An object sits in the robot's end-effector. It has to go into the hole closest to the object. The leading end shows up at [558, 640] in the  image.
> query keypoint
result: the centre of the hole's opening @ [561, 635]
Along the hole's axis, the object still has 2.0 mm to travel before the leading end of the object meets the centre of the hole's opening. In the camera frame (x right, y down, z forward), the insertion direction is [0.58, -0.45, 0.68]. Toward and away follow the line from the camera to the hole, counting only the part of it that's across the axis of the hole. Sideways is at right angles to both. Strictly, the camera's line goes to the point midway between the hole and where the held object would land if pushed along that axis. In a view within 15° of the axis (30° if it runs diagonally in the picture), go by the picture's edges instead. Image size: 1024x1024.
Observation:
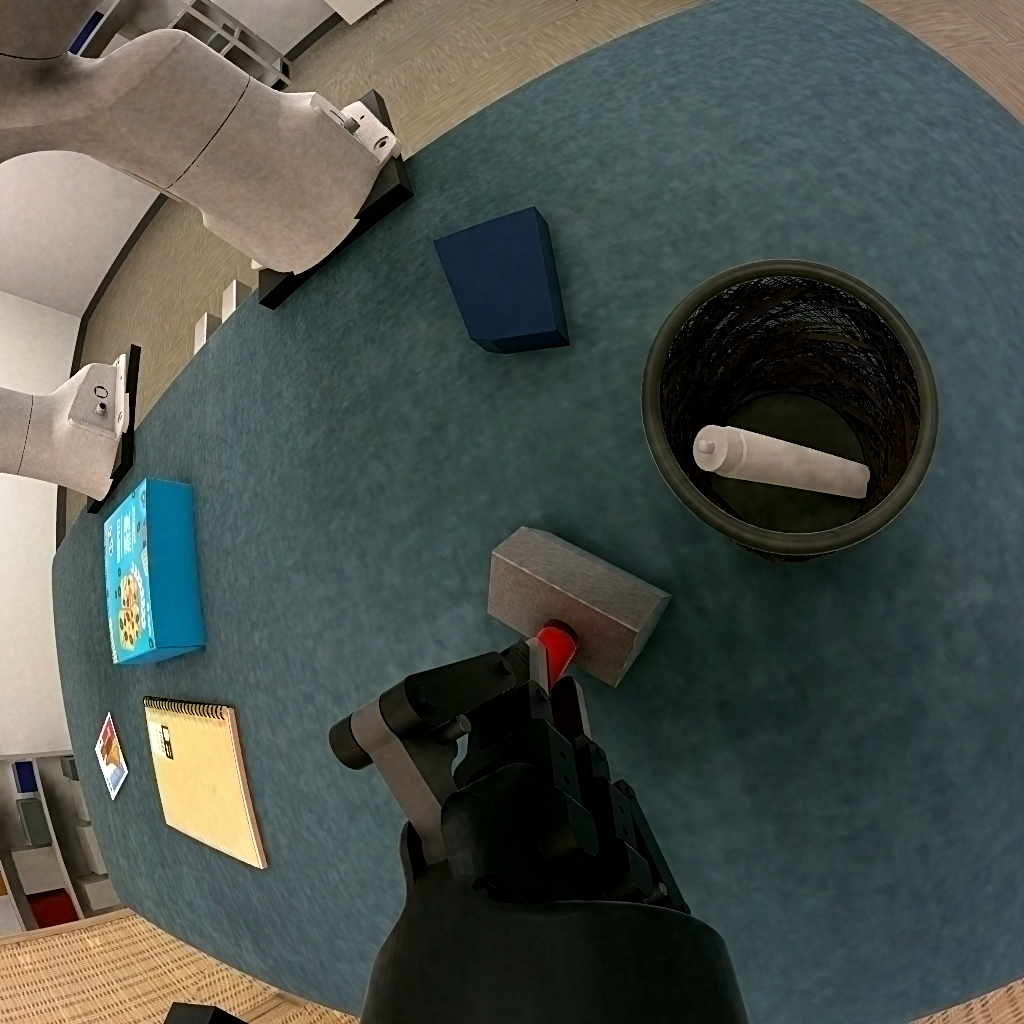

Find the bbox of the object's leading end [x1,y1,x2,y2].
[540, 625, 576, 655]

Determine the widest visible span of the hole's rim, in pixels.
42

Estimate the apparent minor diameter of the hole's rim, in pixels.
25

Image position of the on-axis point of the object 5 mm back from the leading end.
[553, 648]

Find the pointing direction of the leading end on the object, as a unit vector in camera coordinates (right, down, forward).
[0.49, -0.50, 0.71]

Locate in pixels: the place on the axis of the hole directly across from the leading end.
[558, 638]

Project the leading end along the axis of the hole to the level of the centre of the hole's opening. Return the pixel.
[560, 638]

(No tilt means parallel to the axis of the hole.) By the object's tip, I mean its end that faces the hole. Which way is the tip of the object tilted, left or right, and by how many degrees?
Left, 6 degrees

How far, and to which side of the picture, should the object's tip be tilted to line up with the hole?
6° to the right

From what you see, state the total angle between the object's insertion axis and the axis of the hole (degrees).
6
